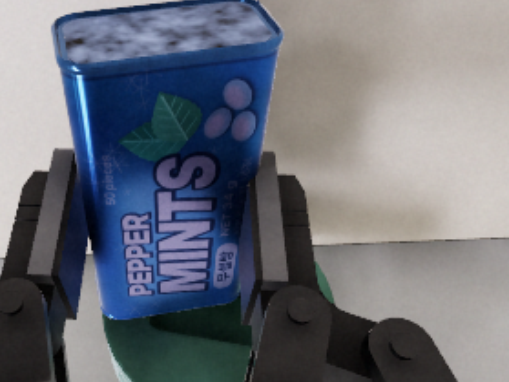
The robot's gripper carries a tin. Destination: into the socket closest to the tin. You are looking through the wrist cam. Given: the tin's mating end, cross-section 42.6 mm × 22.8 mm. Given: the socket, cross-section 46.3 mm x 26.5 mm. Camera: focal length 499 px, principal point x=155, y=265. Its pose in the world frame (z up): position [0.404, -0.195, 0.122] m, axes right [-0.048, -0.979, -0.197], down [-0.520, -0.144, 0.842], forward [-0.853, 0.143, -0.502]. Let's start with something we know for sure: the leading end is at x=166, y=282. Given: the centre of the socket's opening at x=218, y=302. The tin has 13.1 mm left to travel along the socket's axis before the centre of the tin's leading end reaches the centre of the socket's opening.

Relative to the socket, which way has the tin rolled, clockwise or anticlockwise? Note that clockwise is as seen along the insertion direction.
Anticlockwise
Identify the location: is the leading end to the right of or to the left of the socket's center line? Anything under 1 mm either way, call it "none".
Left
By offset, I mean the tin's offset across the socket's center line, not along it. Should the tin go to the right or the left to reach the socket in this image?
The right
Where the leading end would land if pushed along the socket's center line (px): x=166, y=302
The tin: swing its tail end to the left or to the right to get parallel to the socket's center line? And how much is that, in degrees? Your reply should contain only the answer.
Right, 0.7 degrees
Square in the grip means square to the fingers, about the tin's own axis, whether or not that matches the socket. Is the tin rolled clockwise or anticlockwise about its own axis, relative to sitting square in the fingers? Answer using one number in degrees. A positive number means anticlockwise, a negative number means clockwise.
13.8
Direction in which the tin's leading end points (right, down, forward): [0.01, 0.65, 0.76]
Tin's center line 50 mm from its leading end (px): x=169, y=146
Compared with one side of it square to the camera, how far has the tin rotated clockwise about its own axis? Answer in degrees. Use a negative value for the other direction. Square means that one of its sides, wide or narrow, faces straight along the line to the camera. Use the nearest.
-12.5
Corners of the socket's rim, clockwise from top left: x=156, y=257, x=291, y=279, x=287, y=352, x=140, y=327
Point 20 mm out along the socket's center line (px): x=224, y=271
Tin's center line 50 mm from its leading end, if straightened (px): x=167, y=172
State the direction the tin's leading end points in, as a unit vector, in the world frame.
[-0.99, 0.01, 0.17]
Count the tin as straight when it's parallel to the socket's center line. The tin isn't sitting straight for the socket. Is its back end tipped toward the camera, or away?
Away
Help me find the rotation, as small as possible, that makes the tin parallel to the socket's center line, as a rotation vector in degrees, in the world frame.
[0, -10, -1]
